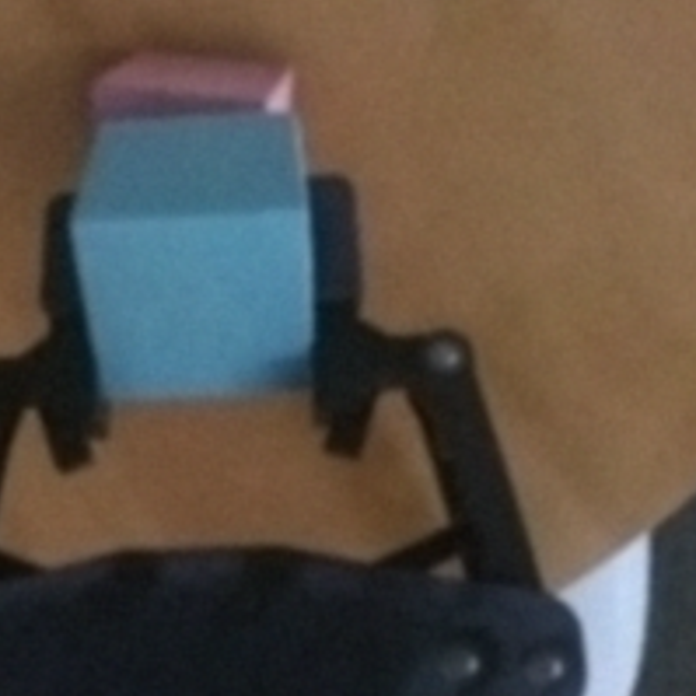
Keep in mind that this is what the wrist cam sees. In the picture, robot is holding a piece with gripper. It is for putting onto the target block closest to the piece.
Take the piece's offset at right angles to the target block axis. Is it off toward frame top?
No
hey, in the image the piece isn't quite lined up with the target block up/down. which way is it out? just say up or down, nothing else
down
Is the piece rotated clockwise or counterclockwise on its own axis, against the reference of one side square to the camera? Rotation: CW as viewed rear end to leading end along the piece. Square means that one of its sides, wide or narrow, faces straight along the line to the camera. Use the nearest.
Counterclockwise
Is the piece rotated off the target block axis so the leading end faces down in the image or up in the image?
Up
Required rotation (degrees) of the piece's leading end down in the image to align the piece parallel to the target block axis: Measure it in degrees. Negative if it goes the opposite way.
+10.7
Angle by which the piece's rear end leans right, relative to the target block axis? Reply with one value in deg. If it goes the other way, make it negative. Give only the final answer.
+10.2
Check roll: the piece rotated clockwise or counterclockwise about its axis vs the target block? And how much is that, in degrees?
Counterclockwise, 7.1 deg
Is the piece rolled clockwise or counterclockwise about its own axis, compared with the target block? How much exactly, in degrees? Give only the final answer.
Counterclockwise, 7.1 deg
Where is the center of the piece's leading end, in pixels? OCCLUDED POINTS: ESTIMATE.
(205, 200)
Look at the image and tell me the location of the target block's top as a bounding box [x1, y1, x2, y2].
[84, 81, 270, 274]
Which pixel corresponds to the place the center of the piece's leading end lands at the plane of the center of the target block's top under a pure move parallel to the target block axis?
(213, 187)
